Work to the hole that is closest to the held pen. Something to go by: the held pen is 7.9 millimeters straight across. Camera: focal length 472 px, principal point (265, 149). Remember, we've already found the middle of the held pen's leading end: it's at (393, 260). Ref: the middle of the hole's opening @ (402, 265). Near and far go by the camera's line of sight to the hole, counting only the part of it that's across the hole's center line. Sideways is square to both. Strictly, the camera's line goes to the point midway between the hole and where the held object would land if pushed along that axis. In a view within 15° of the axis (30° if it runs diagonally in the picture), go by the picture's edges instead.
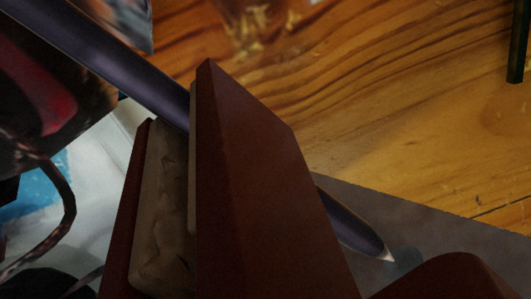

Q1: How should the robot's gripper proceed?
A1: Swing the held pen's tail end 2.2° toward the top of the picture and 3.7° to the far side, pivoting on its leading end. Shift the held pen 2 mm to the near side. Then guide it straight in.
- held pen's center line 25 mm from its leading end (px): (339, 221)
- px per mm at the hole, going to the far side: 3.0
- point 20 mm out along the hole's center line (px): (359, 231)
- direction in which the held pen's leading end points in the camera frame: [0.68, 0.50, 0.54]
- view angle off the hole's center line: 40.3°
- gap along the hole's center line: 2 mm
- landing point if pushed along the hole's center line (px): (397, 263)
